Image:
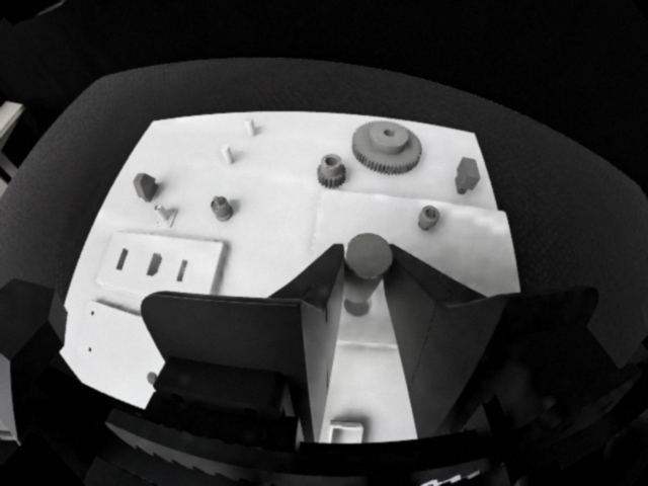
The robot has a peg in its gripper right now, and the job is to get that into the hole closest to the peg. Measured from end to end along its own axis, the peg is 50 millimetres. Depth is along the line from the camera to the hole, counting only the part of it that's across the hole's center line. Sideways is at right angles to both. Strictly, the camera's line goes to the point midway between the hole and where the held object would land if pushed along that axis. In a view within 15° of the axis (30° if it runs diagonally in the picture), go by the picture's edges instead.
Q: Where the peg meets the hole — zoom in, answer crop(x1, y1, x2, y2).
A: crop(280, 220, 410, 350)
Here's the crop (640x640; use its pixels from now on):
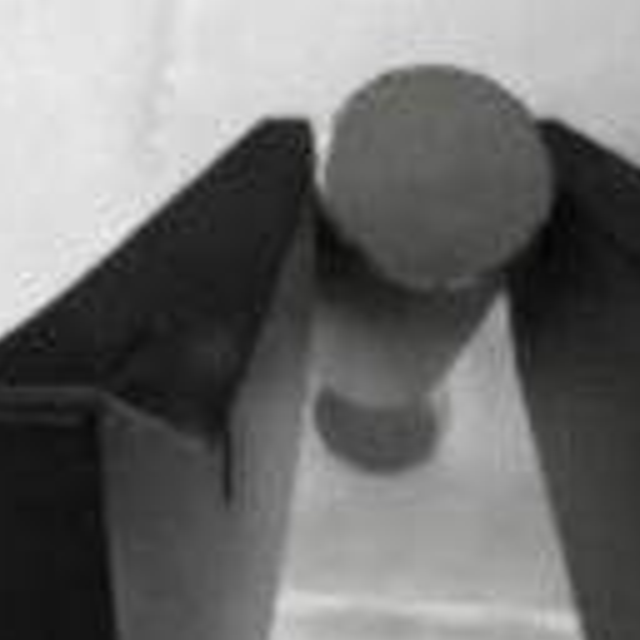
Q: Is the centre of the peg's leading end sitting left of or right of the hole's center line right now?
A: Left
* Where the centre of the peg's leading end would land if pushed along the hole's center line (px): [360, 394]
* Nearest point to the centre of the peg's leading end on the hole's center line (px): [407, 343]
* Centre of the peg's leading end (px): [381, 331]
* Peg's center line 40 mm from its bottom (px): [422, 214]
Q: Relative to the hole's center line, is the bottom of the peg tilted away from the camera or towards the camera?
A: Away
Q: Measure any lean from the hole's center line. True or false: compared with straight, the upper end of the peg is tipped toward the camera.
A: True
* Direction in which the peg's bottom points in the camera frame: [0.04, 0.37, 0.93]
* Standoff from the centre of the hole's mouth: 26 mm
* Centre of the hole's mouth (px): [382, 404]
